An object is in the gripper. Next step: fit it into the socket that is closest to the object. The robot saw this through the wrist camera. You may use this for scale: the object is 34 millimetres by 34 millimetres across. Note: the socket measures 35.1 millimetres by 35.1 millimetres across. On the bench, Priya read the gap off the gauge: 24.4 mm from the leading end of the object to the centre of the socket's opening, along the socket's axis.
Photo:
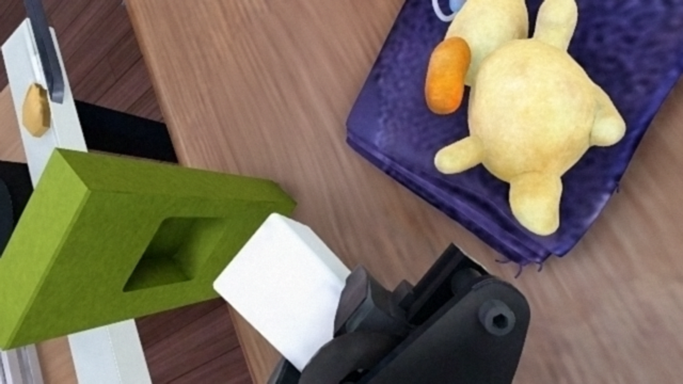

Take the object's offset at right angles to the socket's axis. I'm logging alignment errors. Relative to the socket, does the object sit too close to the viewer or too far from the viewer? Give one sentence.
It sits too close to the viewer.
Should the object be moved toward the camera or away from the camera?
away from the camera
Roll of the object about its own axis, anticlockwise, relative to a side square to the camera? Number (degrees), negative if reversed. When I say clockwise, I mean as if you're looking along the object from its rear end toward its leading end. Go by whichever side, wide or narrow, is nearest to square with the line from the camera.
15
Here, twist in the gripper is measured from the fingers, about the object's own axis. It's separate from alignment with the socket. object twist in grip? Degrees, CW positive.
+7°
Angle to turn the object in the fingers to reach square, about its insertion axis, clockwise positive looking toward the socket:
-7°
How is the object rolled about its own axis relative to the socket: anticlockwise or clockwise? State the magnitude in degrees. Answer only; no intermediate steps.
13° clockwise
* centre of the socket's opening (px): (181, 252)
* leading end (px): (263, 251)
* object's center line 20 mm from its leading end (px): (298, 287)
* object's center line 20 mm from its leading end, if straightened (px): (298, 287)
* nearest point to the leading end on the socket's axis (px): (218, 295)
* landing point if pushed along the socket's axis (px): (224, 212)
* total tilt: 1°
